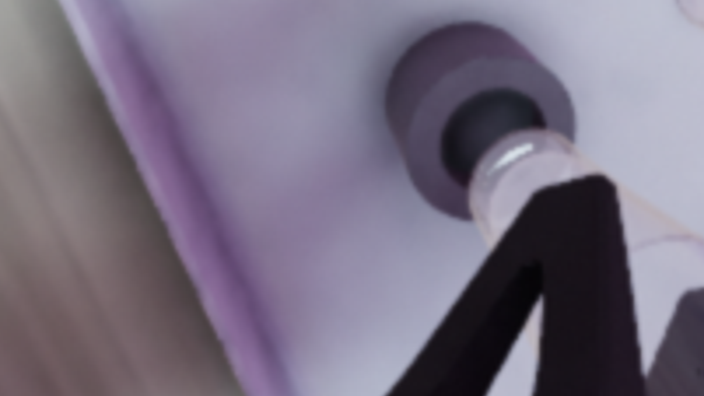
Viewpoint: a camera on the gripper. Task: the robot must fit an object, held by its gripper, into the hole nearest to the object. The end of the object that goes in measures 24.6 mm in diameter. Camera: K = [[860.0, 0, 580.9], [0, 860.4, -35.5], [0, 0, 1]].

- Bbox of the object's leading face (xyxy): [466, 125, 578, 237]
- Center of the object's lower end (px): (523, 182)
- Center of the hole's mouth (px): (494, 140)

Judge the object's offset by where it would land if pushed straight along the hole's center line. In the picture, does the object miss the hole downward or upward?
It misses upward in the picture.

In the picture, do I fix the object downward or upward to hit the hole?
Fix it downward in the picture.

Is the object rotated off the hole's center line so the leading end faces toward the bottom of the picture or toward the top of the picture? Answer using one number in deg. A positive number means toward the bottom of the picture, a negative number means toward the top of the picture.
0
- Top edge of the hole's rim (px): (493, 88)
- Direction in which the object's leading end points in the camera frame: [-0.40, -0.20, 0.89]
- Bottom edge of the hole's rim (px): (495, 191)
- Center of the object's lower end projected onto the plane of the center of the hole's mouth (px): (487, 131)

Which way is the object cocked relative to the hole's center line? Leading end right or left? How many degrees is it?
Left, 2°

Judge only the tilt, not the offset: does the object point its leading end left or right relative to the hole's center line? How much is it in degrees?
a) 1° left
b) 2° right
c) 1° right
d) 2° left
d
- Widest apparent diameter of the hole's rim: 113 px
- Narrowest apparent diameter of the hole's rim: 97 px
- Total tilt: 2°
